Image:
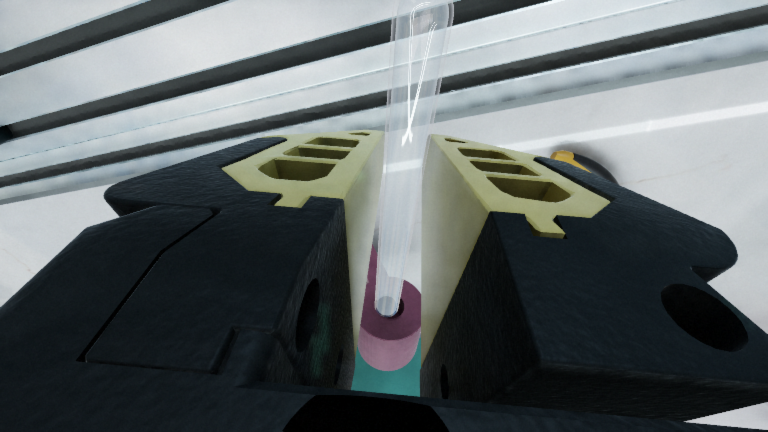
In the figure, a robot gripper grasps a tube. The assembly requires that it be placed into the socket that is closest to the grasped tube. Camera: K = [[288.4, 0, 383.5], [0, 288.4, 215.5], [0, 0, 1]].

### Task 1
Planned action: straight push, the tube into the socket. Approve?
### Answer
Not yet. Tilt the tube's tail end 4.9 degrees farther from the camera, pivoting on its leading end. Move the tube 2.1 mm right and 1.5 mm farther from the camera. Then push it straight in.
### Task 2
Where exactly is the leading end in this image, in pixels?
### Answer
(386, 305)
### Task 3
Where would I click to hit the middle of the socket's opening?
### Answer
(390, 305)
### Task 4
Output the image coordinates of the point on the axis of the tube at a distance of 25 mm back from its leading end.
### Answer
(389, 284)
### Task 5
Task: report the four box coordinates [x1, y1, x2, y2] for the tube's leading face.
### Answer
[374, 294, 398, 317]
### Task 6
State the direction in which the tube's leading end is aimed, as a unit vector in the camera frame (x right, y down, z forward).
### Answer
[-0.05, 0.67, 0.74]
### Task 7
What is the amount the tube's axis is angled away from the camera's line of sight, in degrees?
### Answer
25.1
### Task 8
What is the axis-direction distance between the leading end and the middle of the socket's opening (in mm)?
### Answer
2.0
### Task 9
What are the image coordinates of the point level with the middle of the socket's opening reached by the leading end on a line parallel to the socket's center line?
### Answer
(386, 307)
